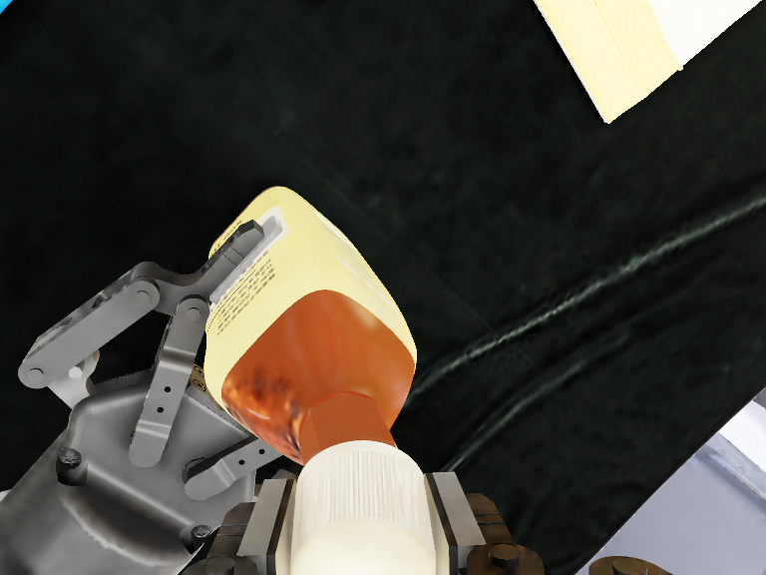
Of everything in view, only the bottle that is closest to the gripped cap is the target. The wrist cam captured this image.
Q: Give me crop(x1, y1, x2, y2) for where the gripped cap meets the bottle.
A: crop(230, 340, 460, 570)
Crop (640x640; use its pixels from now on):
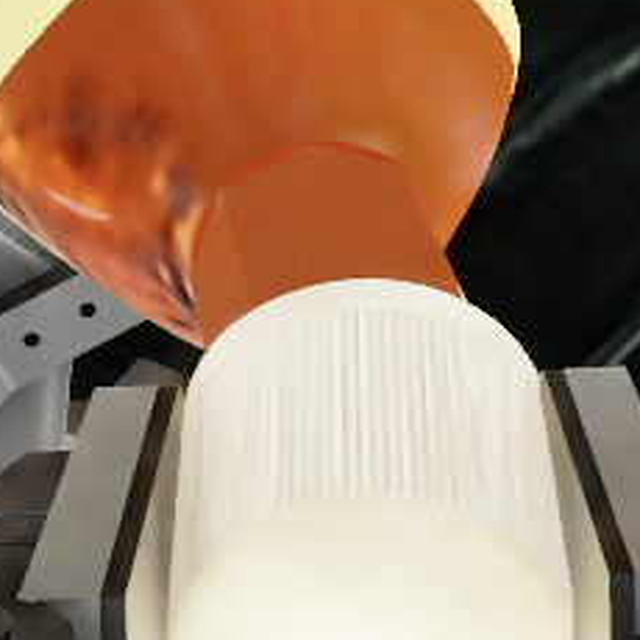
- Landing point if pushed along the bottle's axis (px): (352, 379)
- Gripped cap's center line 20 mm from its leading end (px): (373, 604)
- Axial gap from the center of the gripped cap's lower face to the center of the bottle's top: 6.2 mm
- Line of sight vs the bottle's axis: 37 degrees
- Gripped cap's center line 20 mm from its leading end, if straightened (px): (425, 585)
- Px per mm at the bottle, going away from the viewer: 9.4
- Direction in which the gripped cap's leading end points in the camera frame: [-0.05, -0.39, 0.92]
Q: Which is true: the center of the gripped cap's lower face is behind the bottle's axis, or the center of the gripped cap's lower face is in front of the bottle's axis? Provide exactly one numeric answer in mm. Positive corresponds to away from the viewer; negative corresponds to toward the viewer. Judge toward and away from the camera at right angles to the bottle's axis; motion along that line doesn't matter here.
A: -0.6
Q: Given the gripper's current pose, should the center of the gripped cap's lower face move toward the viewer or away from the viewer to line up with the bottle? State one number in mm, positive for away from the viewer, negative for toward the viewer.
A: 0.6
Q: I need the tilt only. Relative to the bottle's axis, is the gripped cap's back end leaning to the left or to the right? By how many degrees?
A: Left, 12 degrees
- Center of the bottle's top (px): (359, 382)
